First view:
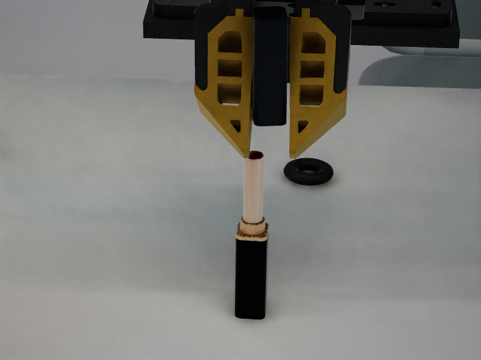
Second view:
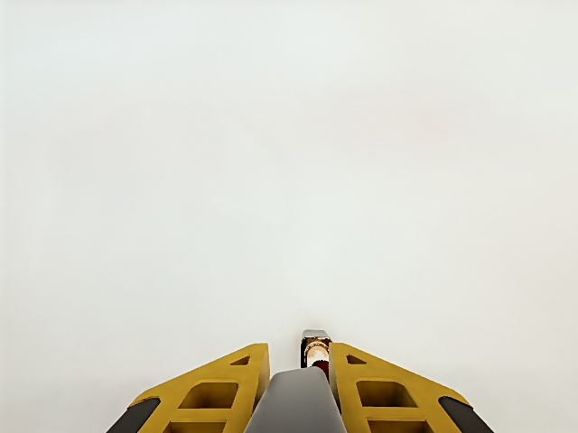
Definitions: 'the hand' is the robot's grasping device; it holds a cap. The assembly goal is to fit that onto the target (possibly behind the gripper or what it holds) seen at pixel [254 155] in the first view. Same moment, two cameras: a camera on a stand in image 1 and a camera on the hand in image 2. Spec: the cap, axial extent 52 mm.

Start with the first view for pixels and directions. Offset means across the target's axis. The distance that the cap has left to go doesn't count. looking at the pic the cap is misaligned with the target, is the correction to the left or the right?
to the left
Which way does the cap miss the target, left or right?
right
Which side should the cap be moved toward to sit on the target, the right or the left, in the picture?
left
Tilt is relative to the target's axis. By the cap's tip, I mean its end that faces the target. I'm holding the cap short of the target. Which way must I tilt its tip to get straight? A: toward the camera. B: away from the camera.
A
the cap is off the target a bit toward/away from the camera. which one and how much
away, 2 mm
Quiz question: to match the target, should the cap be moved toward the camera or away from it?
Toward it
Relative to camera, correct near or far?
Near
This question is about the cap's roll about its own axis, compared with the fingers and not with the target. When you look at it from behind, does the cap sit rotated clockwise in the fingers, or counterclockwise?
counterclockwise
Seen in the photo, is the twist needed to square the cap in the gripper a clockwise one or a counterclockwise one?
It's a clockwise twist.
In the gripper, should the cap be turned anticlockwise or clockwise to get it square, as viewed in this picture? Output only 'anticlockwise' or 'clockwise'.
clockwise
